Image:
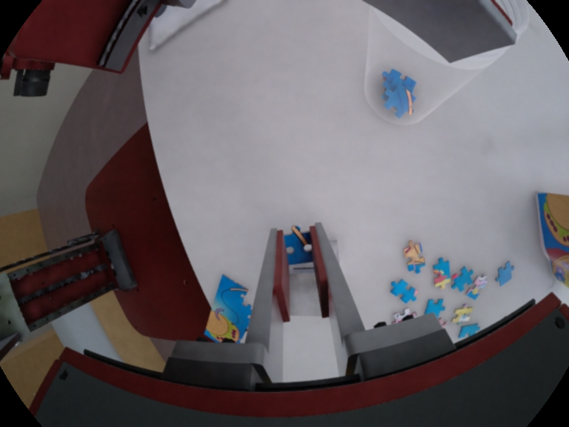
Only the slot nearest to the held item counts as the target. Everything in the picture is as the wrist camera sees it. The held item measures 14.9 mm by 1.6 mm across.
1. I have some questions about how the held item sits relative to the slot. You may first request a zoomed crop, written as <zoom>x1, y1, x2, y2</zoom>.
<zoom>260, 190, 360, 290</zoom>
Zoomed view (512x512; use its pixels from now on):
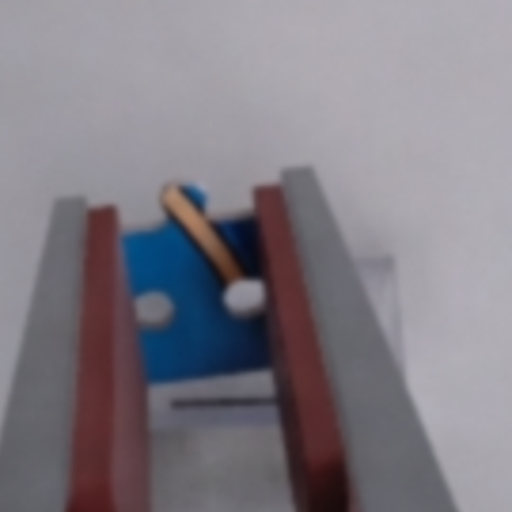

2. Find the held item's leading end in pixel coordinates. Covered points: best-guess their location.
(209, 374)

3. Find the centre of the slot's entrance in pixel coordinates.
(234, 402)

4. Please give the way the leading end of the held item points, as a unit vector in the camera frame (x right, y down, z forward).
[0.15, 0.88, 0.46]

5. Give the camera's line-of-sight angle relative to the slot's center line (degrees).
67

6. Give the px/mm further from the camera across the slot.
3.4

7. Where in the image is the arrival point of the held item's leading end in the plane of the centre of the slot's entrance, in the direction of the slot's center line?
(214, 405)

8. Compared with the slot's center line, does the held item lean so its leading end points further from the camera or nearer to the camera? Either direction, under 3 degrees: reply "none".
further

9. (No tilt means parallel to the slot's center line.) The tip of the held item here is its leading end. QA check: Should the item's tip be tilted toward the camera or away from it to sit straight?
The tip should be tilted 20° toward the camera.

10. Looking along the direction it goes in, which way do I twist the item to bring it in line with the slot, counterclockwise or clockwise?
Twist it 15° clockwise.

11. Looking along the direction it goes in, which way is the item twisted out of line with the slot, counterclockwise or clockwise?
It's twisted 15° counterclockwise out of line.

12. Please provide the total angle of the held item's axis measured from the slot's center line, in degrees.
20
